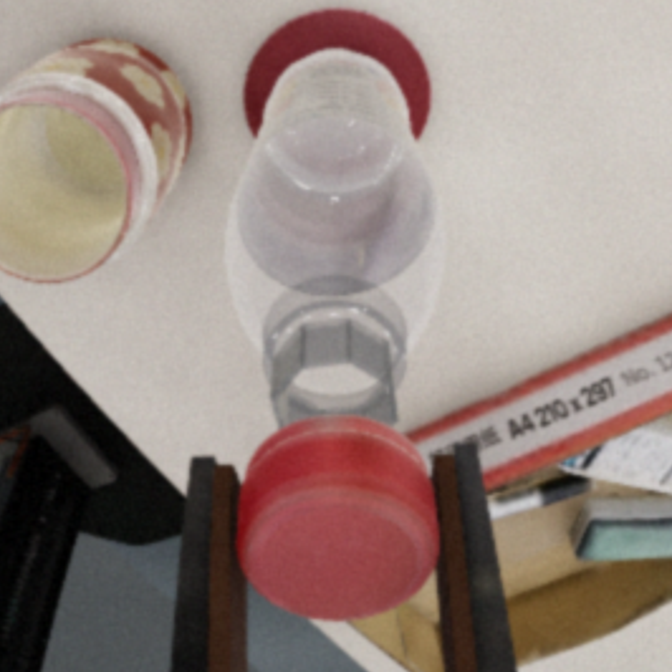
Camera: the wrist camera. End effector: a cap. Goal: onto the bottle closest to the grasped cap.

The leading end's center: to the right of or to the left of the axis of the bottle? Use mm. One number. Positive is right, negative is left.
0.3

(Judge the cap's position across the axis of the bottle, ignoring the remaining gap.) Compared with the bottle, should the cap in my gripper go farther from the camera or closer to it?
It should go farther from the camera.

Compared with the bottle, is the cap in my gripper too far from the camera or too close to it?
It's too close to the camera.

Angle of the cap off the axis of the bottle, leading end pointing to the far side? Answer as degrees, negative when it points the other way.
6.3

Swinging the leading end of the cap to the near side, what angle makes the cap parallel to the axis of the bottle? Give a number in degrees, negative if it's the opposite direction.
6.3

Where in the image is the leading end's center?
(336, 488)

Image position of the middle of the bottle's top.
(334, 409)

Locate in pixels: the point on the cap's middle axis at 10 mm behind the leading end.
(337, 529)

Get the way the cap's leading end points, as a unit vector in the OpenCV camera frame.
[-0.08, -0.58, 0.81]

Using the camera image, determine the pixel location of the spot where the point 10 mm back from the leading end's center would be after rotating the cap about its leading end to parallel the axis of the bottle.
(337, 534)

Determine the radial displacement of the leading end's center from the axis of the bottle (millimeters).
5.0 mm
